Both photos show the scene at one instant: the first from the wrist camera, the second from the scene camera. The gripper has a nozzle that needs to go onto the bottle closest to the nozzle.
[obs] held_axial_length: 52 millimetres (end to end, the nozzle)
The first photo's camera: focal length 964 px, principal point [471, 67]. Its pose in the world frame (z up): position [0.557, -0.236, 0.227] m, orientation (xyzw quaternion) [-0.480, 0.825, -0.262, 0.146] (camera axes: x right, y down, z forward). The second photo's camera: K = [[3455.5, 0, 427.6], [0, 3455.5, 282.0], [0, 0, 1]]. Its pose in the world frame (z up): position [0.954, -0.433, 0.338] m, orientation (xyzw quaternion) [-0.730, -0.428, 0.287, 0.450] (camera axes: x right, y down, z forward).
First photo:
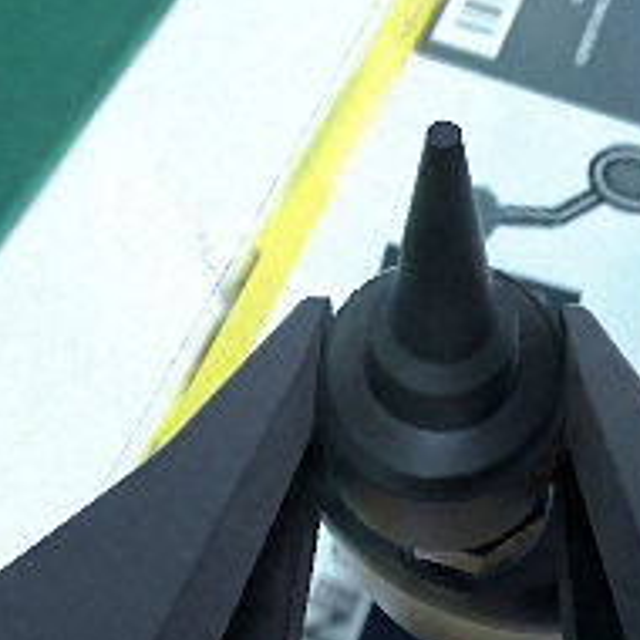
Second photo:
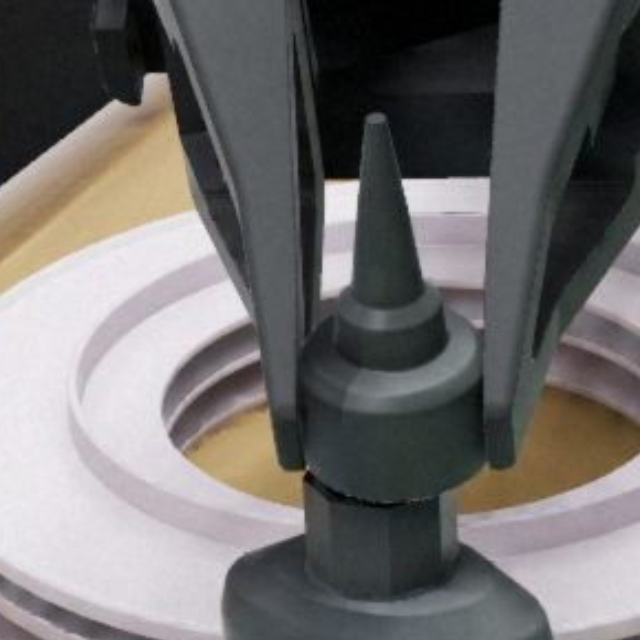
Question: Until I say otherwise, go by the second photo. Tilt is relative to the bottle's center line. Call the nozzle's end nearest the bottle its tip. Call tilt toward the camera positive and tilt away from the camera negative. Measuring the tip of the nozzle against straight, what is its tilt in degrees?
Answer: -8°
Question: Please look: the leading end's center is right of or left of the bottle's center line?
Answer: Right
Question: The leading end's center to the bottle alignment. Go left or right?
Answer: Left
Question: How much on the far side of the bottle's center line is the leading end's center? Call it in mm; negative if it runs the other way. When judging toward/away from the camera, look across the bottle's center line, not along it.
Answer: -2.1
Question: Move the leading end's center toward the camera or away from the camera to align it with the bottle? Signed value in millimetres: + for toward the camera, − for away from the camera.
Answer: -2.1
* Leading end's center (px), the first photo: [442, 427]
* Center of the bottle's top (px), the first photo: [468, 456]
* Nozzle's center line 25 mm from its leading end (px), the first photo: [443, 317]
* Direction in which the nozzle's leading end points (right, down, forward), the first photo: [-0.02, 0.68, 0.73]
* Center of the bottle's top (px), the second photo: [379, 471]
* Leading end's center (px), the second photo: [398, 446]
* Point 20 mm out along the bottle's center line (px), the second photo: [373, 341]
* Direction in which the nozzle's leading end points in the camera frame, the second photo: [0.05, 0.83, 0.55]
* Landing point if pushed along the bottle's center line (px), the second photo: [399, 478]
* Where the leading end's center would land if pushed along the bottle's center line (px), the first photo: [443, 439]
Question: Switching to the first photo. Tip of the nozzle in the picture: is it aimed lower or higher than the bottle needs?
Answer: lower
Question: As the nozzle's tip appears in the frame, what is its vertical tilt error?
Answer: Tip tilted down
